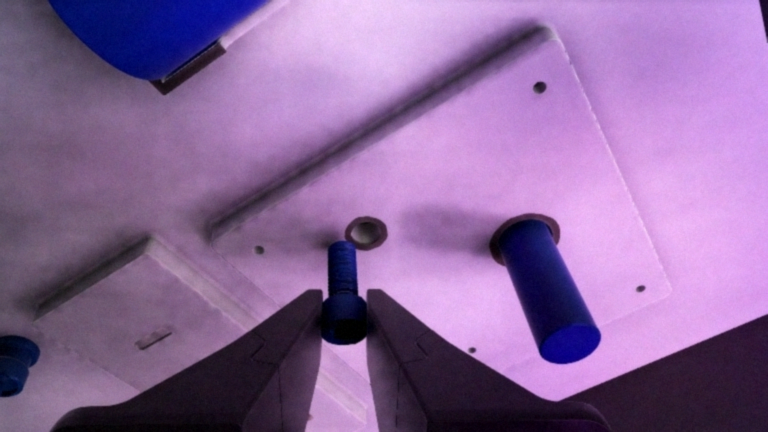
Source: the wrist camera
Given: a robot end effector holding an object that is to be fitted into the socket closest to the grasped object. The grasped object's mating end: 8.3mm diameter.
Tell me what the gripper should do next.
Swing the object's rear end 8 degrees toward the viewer, pivoting on its leading end. Shift the object 8 mm to the right and 2 mm toward the viewer. Then push it straight in.
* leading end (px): [341, 249]
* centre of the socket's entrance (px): [366, 233]
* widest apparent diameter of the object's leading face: 28 px
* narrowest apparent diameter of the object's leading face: 18 px
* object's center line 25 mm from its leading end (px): [344, 322]
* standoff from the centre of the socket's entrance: 4 mm
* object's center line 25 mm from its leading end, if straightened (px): [345, 314]
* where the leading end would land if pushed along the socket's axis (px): [341, 241]
